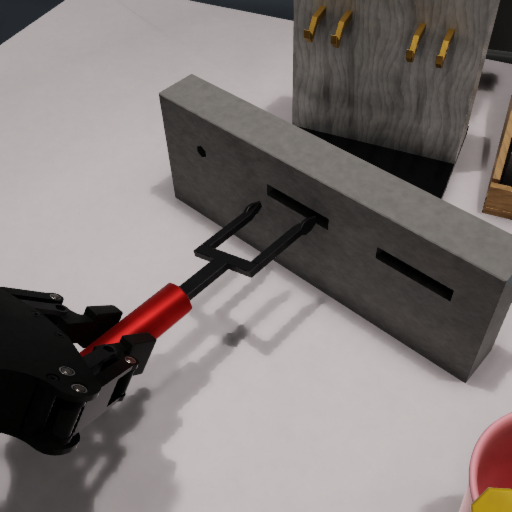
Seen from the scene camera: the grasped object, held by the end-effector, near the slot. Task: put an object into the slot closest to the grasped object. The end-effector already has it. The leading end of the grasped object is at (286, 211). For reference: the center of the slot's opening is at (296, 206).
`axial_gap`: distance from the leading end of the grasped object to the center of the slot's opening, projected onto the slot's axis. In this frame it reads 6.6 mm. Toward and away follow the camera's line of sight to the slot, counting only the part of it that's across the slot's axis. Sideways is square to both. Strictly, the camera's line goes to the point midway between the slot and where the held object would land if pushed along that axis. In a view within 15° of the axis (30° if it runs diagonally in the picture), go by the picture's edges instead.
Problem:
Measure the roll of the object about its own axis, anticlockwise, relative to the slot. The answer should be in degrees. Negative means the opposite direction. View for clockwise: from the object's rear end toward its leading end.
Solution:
18

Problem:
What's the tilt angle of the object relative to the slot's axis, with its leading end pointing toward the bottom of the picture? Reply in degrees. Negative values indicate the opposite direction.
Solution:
0

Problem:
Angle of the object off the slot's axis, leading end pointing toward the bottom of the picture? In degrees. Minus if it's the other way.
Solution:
0

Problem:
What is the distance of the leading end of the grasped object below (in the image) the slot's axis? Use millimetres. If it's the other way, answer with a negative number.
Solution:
-1.6

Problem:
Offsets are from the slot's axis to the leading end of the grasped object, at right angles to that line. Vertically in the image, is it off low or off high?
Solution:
High
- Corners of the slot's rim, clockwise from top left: (266, 183), (328, 219), (327, 230), (267, 194)
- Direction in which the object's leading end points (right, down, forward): [0.67, -0.55, 0.50]
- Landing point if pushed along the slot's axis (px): (294, 204)

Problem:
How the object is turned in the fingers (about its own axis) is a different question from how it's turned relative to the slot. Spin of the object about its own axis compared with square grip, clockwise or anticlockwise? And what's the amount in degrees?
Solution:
Anticlockwise, 17 degrees
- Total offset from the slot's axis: 1.8 mm
